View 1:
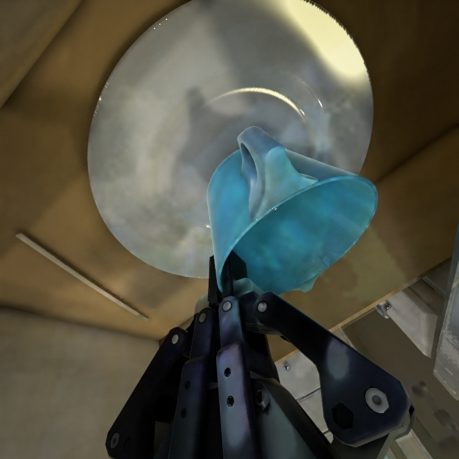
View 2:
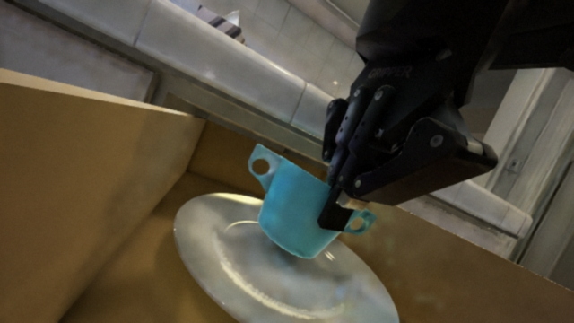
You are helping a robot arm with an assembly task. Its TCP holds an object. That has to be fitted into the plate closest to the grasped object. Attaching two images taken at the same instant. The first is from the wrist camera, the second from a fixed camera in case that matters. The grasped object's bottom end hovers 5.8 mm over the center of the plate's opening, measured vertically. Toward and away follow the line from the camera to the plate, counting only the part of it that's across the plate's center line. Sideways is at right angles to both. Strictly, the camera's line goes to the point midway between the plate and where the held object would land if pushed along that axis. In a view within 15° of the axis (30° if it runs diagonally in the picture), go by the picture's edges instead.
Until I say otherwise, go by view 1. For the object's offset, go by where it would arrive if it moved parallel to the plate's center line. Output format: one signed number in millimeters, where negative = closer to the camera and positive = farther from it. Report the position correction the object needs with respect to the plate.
10
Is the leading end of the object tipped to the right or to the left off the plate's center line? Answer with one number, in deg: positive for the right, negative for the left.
-1
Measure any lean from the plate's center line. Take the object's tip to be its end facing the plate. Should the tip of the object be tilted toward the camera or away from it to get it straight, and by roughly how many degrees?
Away from the camera, 8°
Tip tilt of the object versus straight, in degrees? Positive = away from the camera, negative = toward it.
-8°
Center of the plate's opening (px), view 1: [250, 192]
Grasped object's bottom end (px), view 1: [249, 186]
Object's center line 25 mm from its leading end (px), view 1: [265, 207]
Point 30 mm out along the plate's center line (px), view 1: [266, 213]
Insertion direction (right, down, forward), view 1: [-0.29, -0.62, 0.73]
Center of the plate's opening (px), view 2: [292, 244]
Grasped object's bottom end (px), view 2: [285, 236]
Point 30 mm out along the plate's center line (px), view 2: [304, 218]
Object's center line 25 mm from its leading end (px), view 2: [298, 214]
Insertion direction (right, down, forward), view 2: [-0.40, 0.91, 0.06]
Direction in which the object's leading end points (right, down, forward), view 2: [-0.52, 0.85, 0.00]
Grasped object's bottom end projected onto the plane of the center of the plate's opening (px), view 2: [283, 241]
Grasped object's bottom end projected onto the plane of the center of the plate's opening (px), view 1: [246, 182]
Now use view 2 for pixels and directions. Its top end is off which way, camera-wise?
Away from the camera.
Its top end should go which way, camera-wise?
Toward the camera.
